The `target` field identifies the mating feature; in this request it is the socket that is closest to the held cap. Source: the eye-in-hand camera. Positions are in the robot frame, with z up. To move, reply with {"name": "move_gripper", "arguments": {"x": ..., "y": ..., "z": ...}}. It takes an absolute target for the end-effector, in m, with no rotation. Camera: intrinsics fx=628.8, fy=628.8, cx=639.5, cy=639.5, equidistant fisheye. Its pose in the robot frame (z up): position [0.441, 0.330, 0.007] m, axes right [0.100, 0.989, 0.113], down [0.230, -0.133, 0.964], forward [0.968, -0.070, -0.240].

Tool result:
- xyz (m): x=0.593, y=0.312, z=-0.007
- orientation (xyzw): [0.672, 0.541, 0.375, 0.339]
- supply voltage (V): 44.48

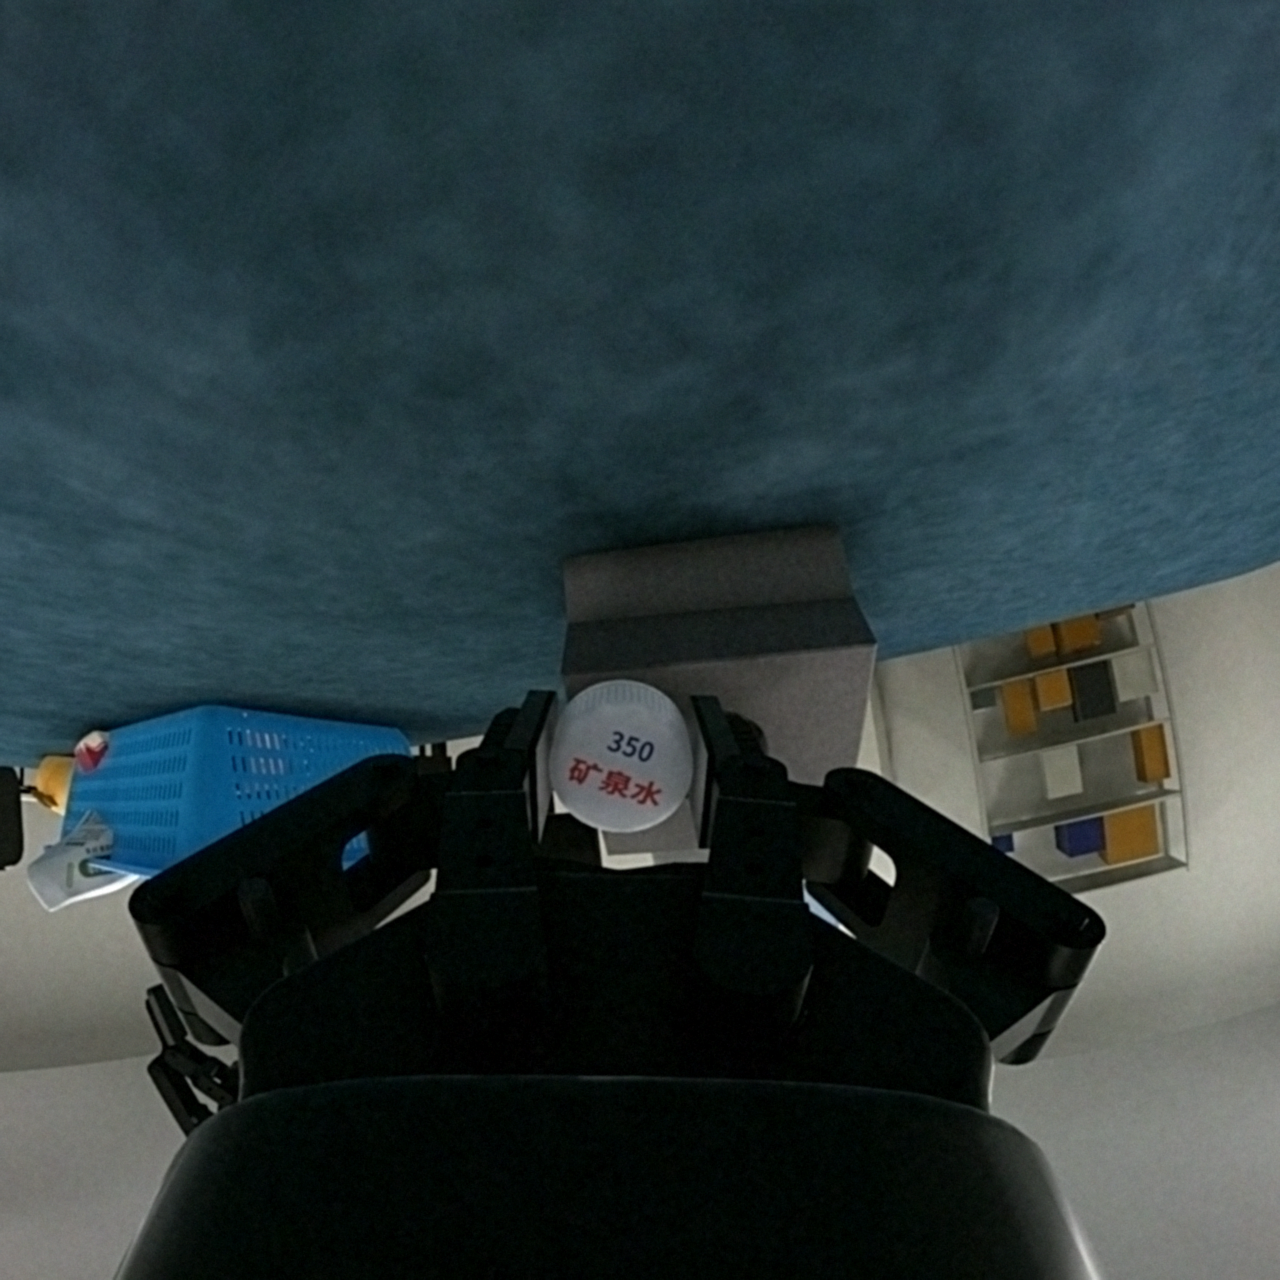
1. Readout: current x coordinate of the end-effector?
0.593
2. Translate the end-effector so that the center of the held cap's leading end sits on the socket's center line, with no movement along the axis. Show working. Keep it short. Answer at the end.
Now at x=0.593, y=0.312, z=-0.007
Move by x=0.020, y=0.020, z=0.017
x: 0.593 + 0.020 = 0.613
y: 0.312 + 0.020 = 0.332
z: -0.007 + 0.017 = 0.010
Answer: {"name": "move_gripper", "arguments": {"x": 0.613, "y": 0.332, "z": 0.010}}
